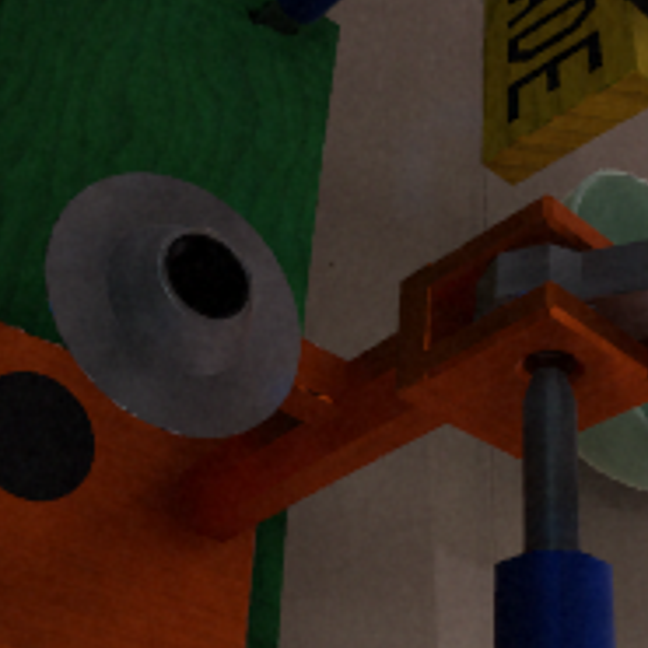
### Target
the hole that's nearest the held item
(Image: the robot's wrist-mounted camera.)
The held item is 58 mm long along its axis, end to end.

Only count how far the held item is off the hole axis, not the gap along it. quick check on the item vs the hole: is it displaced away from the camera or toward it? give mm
toward the camera, 4.7 mm

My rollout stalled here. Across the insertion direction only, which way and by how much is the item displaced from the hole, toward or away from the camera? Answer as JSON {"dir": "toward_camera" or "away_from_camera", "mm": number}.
{"dir": "toward_camera", "mm": 4.7}

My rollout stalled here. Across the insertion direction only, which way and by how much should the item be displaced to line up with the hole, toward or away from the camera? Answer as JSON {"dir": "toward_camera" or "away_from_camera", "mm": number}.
{"dir": "away_from_camera", "mm": 4.7}
